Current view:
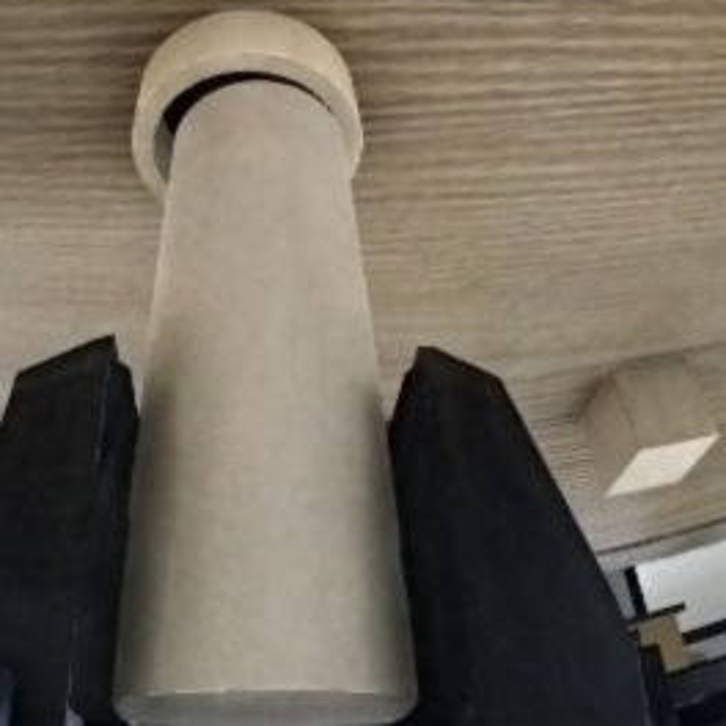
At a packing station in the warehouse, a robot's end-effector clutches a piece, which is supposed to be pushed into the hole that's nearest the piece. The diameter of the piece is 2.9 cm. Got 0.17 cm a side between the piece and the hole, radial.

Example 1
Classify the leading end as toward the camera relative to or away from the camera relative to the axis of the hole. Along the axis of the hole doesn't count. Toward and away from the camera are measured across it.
toward
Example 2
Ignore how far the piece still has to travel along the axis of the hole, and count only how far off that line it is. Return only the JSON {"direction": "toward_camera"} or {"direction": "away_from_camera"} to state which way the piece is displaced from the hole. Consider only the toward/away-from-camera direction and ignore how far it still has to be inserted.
{"direction": "toward_camera"}
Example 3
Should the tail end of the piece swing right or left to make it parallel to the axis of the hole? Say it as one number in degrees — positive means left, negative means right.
-1
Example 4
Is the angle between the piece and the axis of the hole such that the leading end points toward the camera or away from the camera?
away
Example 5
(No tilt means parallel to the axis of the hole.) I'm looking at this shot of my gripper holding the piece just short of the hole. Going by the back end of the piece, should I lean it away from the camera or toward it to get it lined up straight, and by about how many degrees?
Away from the camera, 2°
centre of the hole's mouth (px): (247, 150)
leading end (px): (258, 151)
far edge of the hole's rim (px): (249, 218)
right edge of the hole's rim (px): (340, 148)
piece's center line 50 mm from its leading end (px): (261, 396)
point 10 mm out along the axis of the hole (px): (247, 188)
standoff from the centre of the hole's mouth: 2.8 mm
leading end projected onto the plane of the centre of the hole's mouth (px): (258, 141)
